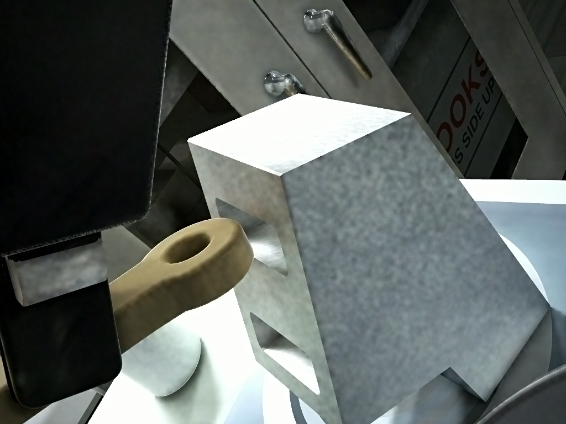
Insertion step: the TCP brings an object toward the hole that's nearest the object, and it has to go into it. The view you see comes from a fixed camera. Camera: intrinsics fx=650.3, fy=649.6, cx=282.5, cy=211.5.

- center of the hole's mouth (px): (249, 235)
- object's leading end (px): (241, 232)
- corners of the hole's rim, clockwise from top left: (213, 195), (276, 227), (290, 279), (227, 241)
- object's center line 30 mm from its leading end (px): (142, 299)
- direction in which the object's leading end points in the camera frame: [0.77, -0.52, 0.37]
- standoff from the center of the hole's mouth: 2.7 mm
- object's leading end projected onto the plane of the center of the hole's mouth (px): (250, 228)
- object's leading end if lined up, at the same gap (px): (240, 239)
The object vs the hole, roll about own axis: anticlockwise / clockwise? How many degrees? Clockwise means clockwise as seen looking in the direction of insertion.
anticlockwise, 5.2°
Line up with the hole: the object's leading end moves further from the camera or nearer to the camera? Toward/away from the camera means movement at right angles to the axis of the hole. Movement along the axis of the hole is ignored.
further
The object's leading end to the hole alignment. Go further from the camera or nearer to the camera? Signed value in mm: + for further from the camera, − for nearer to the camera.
+2.7
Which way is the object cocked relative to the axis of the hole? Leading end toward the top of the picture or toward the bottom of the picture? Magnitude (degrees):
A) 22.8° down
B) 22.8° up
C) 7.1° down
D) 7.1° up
D
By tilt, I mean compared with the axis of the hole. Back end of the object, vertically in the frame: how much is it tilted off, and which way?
7.1°, down
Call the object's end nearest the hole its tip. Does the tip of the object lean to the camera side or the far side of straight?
It leans to the camera side, by 3.0°.
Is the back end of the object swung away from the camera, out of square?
Yes
